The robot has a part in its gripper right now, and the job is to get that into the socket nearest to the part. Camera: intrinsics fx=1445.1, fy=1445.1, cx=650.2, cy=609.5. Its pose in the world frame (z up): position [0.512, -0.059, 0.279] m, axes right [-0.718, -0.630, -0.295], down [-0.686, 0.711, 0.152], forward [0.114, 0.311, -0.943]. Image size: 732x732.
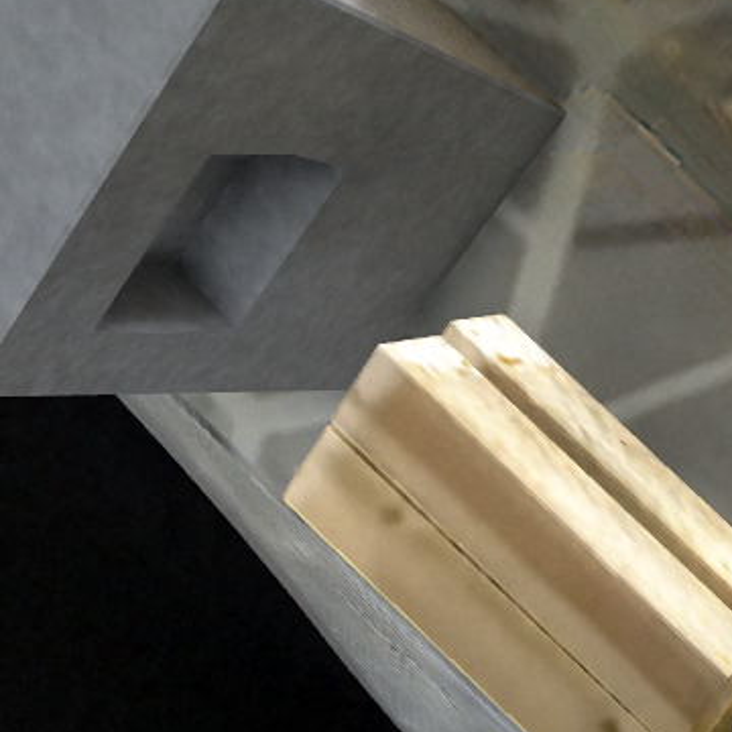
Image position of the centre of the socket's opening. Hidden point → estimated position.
[226, 245]
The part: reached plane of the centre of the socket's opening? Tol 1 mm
No
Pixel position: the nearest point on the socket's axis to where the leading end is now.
[404, 416]
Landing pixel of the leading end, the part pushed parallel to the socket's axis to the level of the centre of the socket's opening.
[207, 222]
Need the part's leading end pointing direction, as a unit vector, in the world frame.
[1.00, 0.01, 0.00]
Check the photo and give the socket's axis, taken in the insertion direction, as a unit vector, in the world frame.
[1.00, 0.00, 0.00]
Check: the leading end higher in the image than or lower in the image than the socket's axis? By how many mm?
Higher, 0.4 mm
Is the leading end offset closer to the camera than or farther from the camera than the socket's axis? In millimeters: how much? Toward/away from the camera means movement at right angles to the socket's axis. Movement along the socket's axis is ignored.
Closer, 7.4 mm
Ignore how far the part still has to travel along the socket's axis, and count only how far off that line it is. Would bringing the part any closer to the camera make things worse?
Yes
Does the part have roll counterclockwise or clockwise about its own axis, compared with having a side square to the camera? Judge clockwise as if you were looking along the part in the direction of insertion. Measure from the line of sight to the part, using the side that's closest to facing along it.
Counterclockwise
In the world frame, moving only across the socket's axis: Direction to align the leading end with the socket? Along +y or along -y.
+y
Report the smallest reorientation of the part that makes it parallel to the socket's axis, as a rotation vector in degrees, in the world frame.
[0, 0, 0]
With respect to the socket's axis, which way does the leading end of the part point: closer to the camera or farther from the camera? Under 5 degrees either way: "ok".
ok
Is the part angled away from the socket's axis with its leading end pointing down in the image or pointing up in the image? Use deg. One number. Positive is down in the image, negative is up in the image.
0
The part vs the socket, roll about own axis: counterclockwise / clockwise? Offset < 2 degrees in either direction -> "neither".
Counterclockwise
